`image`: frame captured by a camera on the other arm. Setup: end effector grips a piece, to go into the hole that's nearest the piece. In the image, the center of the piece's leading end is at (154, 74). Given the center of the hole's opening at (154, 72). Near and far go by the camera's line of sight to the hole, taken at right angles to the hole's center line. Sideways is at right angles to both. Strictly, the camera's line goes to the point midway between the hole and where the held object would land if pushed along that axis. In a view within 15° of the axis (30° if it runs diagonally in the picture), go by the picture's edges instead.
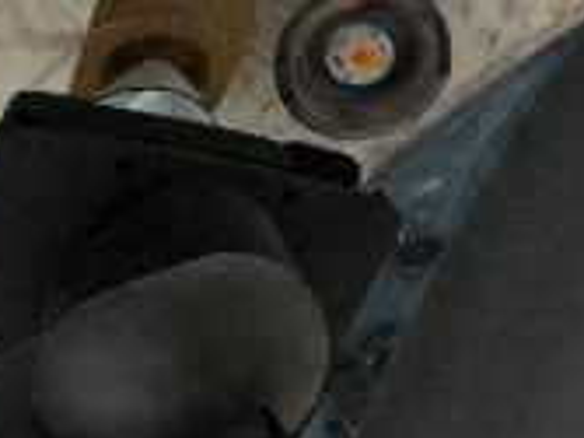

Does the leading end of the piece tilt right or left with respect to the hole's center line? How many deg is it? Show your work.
Leading end at (154, 74)
10 mm back along its center line: (150, 94)
If it were straight, that would be at (150, 95)
The difference has a component of 0.2 px left
At about 3.05 px/mm, that's 0.2 / 3.05 = 0.1 mm
Its tail end leans asin(0.1 / 10) = 1° that way, so its leading end points right
Answer: 1° right
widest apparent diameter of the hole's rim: 112 px
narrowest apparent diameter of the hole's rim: 73 px
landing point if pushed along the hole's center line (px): (156, 69)
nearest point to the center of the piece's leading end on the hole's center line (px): (153, 77)
